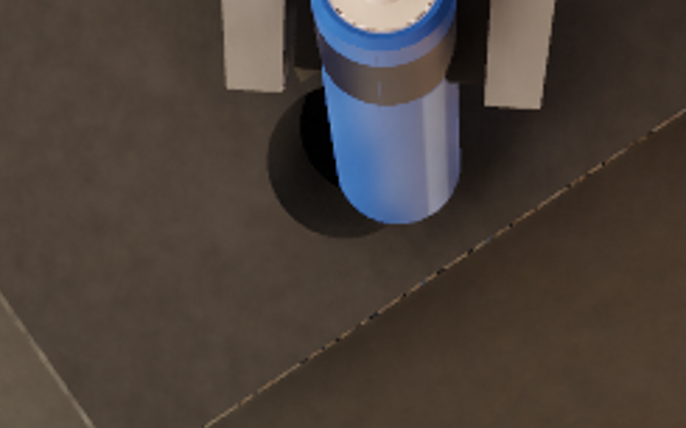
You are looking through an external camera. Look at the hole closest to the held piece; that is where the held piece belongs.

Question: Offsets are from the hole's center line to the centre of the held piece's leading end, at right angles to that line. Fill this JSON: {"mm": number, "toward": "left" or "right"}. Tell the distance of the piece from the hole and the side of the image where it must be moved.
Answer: {"mm": 5, "toward": "left"}
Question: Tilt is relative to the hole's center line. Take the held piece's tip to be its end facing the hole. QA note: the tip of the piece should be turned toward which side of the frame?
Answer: Right
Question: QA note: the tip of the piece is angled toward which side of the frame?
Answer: Left
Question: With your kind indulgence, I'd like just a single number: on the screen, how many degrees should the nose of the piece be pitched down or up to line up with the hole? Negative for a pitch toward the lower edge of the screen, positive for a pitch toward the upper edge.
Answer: +25.9°
